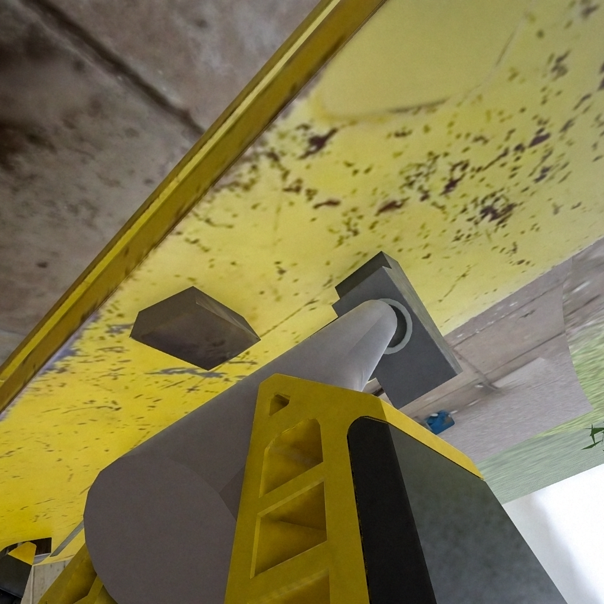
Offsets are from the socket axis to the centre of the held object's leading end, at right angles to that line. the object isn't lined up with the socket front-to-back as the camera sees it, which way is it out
back, away from the camera

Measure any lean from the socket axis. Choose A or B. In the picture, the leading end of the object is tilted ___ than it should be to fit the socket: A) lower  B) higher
B

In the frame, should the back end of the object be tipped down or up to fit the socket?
up

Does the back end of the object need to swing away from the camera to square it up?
Yes

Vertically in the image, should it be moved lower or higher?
Lower
